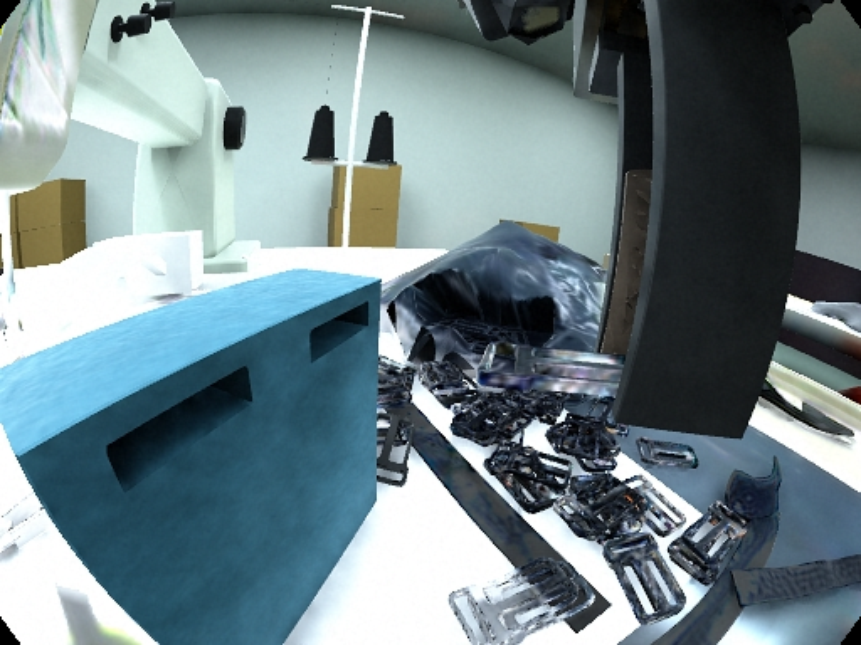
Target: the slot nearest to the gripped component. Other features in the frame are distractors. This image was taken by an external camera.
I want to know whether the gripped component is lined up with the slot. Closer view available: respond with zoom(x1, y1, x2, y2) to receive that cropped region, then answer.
zoom(260, 30, 770, 540)
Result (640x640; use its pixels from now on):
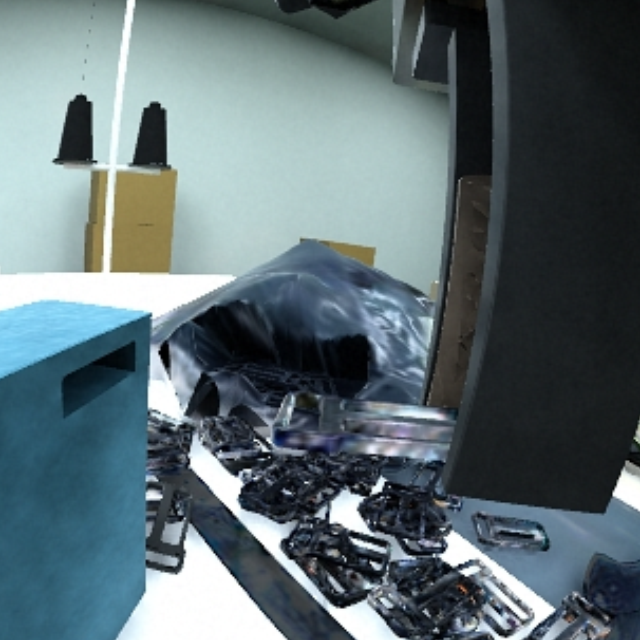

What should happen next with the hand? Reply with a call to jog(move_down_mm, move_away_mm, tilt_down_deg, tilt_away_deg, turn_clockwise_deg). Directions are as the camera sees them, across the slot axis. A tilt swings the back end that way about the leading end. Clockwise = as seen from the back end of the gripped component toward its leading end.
jog(-1.0, 0.6, 4, 0, -4)
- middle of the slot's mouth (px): [103, 374]
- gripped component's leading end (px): [279, 414]
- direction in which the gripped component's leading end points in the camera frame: [-0.96, -0.09, 0.25]
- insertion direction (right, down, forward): [-0.95, -0.16, 0.25]
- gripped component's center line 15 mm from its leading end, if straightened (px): [371, 430]
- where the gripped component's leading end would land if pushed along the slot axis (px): [101, 379]
